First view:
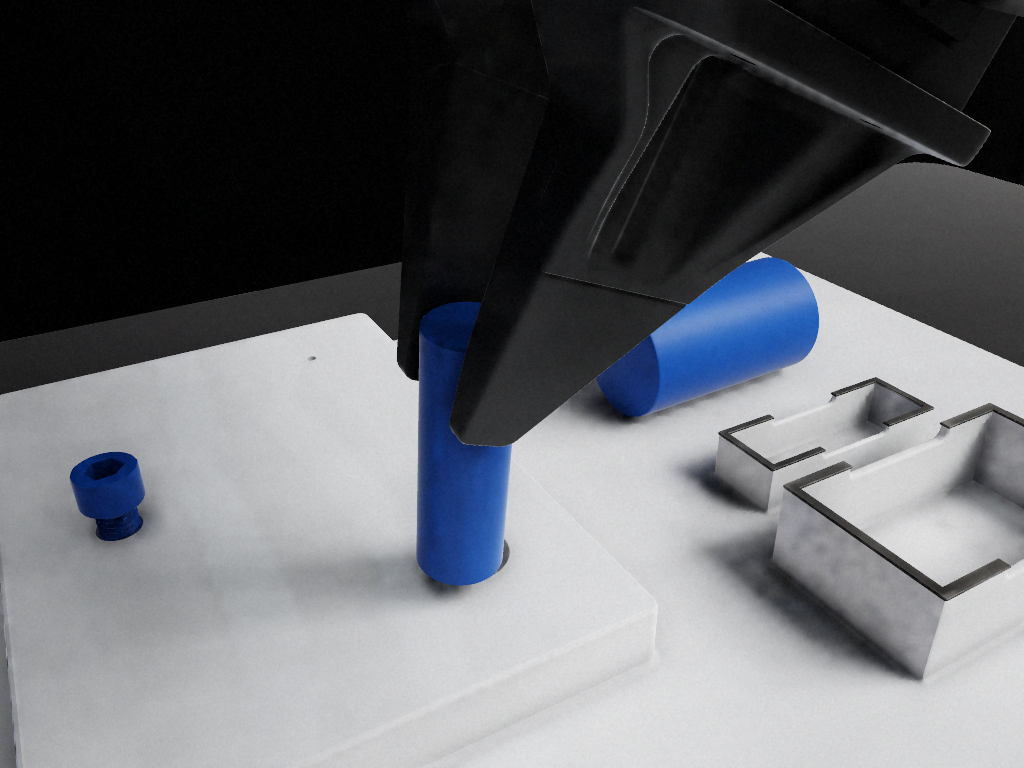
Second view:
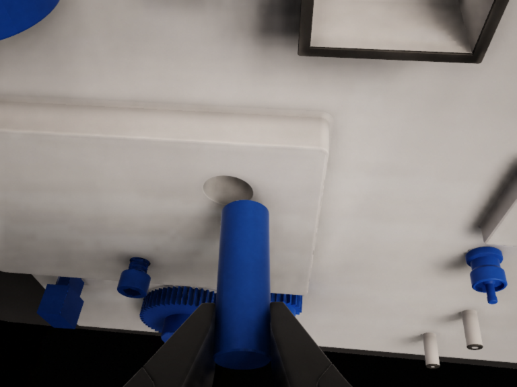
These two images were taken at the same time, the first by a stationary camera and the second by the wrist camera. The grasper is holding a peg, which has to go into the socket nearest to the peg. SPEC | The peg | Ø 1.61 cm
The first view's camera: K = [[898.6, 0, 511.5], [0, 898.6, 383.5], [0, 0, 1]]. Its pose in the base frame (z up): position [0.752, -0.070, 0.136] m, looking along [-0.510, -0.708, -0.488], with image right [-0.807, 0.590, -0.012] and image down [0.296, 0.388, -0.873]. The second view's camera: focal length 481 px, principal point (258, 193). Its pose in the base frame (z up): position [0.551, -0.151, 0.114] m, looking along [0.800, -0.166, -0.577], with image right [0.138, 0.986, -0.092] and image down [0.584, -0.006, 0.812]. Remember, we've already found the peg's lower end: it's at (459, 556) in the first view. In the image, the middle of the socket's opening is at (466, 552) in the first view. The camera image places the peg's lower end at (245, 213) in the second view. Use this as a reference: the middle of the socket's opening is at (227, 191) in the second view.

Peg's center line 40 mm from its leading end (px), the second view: (242, 327)
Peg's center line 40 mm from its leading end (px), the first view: (468, 375)
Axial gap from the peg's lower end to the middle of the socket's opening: 5.4 mm
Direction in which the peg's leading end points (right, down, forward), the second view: [0.00, -0.79, 0.61]
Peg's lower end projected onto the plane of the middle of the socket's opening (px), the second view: (246, 199)
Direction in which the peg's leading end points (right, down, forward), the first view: [-0.07, 0.84, 0.54]
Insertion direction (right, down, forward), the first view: [0.01, 0.87, 0.49]
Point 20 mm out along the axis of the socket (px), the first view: (462, 468)
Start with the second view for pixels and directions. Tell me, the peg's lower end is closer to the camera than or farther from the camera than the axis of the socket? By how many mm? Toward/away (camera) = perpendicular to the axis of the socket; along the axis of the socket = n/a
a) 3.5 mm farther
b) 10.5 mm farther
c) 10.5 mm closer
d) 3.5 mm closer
a
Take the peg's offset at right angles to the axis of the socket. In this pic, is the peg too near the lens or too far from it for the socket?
Too far
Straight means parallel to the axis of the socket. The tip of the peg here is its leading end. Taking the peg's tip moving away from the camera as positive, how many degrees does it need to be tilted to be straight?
-3°
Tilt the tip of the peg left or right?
Right
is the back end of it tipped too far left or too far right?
right
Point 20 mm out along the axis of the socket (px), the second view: (219, 243)
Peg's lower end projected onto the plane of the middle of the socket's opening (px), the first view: (460, 578)
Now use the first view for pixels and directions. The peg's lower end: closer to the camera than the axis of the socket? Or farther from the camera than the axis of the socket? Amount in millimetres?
Closer, 7.5 mm
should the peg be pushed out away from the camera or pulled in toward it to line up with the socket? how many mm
pushed out away from the camera, 7.5 mm
